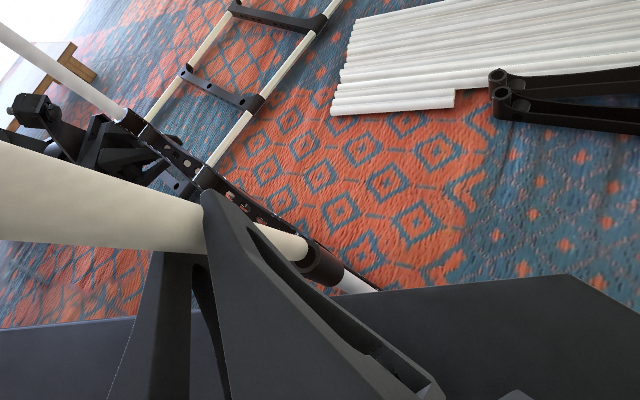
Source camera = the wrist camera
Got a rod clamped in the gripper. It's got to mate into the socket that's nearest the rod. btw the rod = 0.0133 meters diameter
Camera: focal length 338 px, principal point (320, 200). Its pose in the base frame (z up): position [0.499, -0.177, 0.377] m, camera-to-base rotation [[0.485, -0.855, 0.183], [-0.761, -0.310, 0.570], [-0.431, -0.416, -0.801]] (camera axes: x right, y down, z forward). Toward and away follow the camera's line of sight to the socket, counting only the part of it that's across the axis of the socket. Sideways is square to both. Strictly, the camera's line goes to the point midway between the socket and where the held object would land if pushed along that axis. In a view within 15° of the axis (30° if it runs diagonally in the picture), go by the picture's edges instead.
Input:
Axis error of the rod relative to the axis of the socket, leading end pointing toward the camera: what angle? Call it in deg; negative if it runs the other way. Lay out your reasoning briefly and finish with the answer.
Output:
If it were straight, the rod would be seen about 35° from end-on
It's seen about 17° from end-on
Its tail end leans 35 - 17 = 18° toward the camera, so its leading end points away from the camera
Final answer: -18
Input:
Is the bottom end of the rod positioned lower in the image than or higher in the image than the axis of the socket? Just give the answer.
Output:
Higher
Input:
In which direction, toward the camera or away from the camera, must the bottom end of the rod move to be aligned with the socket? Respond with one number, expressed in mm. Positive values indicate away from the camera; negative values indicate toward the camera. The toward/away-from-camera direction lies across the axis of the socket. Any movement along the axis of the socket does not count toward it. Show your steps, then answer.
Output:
Leading end at (296, 248), socket at (304, 256)
Gap along the axis ≈ 4.8 mm
Pushed straight in, it lands at (300, 251)
Its miss has a component of 6.4 px away from the camera
Scale that way ≈ 1.5 px/mm
Offset = 6.4 / 1.5 = 4.3 mm
Final answer: -4.3
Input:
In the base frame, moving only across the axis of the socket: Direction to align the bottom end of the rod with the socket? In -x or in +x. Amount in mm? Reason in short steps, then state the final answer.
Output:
Move down in the image ≈ 1.3 mm, along [-1.00, 0.04, 0.00]
Move away from the camera ≈ -4.3 mm, along [0.04, 1.00, 0.00]
x: 1.3 × -1.0 + -4.3 × 0.04 = -1.5 mm
Final answer: 1.5 mm -x
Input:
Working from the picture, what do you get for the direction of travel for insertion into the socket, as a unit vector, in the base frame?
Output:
[0.00, 0.00, -1.00]
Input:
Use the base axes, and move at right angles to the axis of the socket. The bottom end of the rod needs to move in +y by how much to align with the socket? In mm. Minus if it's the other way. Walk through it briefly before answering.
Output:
Move down in the image ≈ 1.3 mm, along [-1.00, 0.04, 0.00]
Move away from the camera ≈ -4.3 mm, along [0.04, 1.00, 0.00]
y: 1.3 × 0.04 + -4.3 × 1.0 = -4.2 mm
Final answer: -4.2
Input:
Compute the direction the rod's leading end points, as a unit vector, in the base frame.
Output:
[0.12, 0.32, -0.94]
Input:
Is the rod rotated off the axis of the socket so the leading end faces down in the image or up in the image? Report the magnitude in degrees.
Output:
6° up
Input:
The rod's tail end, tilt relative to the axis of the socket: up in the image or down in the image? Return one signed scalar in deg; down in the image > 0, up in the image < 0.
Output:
6
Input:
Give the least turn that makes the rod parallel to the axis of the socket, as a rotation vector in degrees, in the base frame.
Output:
[-19, 7, 0]
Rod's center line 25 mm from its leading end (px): (281, 245)
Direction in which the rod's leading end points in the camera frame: [0.22, 0.19, 0.96]
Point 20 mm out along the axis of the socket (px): (286, 245)
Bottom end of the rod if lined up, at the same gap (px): (300, 253)
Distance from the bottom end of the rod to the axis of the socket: 4.4 mm
